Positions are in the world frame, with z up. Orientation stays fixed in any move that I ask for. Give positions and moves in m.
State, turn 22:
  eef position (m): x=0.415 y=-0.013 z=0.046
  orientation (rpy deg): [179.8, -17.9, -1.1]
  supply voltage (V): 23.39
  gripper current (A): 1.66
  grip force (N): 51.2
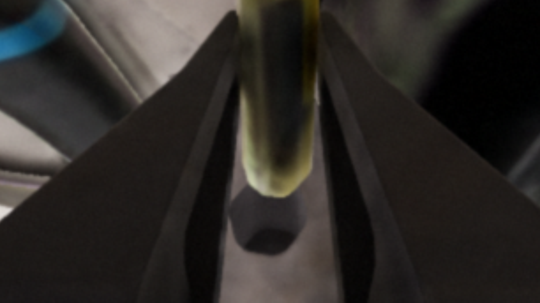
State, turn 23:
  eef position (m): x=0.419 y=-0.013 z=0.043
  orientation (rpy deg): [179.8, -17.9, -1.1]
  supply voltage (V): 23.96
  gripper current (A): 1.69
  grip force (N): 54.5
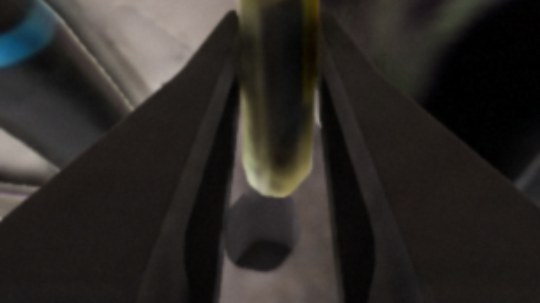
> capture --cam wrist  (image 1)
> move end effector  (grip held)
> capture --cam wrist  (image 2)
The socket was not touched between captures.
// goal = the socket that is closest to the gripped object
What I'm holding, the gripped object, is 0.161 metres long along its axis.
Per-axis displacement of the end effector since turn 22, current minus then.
x=0.004 y=0.000 z=-0.003
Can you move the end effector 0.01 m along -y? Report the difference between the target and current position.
x=0.000 y=-0.010 z=0.000
